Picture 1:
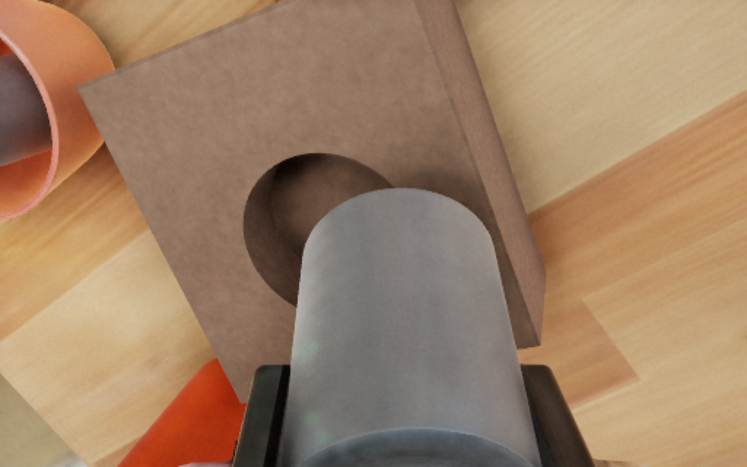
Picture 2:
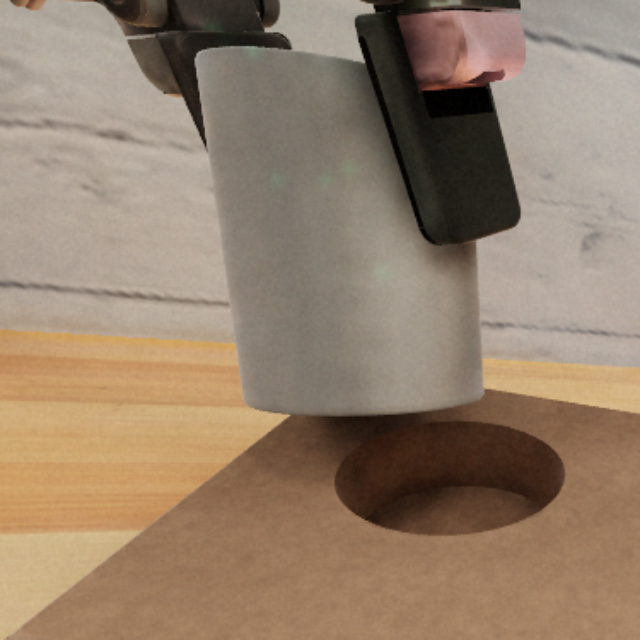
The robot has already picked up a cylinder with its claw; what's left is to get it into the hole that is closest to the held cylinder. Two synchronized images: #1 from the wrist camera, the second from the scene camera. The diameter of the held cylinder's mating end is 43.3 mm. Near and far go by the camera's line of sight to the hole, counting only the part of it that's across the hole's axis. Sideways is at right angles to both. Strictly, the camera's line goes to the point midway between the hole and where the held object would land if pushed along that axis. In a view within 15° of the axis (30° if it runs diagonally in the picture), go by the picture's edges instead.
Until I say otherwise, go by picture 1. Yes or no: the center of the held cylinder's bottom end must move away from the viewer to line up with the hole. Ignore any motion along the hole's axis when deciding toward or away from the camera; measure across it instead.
yes
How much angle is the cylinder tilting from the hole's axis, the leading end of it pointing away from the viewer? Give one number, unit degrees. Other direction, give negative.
-5
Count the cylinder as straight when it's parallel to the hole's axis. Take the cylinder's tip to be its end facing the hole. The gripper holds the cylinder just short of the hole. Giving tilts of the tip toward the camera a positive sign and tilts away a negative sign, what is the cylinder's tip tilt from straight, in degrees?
+5°
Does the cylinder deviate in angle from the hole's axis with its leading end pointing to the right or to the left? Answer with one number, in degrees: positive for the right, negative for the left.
-18
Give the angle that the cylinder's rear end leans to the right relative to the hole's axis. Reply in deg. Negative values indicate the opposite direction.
+18
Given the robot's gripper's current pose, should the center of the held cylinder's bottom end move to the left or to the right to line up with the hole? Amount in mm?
17.2 mm left
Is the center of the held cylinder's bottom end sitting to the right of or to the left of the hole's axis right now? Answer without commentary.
right
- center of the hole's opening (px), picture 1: (328, 240)
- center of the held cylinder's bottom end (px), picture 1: (398, 265)
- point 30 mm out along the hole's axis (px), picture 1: (286, 300)
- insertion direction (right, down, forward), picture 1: [0.24, -0.42, 0.88]
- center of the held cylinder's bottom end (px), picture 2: (373, 397)
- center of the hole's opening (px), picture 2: (457, 471)
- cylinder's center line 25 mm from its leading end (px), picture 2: (362, 278)
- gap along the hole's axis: 11.6 mm
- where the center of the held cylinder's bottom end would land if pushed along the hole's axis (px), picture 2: (377, 443)
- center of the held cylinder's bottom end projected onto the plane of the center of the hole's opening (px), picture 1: (408, 243)
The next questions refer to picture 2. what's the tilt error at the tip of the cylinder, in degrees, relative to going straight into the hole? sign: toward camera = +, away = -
+19°
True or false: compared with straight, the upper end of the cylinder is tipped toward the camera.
False
